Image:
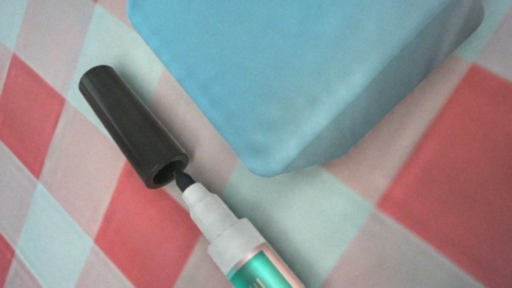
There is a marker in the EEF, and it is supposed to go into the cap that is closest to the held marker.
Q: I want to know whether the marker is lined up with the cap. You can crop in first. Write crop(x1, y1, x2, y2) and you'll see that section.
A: crop(160, 130, 270, 240)
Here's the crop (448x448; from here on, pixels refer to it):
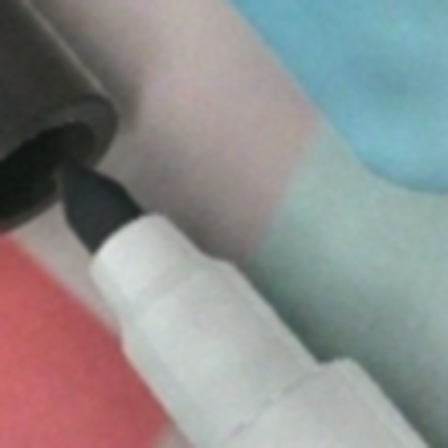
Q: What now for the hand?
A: Move the marker 2.0 mm left. Then slide it straight in.
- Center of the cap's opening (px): [34, 172]
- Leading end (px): [62, 165]
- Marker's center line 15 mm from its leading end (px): [179, 310]
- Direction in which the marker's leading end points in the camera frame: [-0.64, -0.69, 0.34]
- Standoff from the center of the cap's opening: 1.3 mm
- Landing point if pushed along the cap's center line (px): [53, 152]
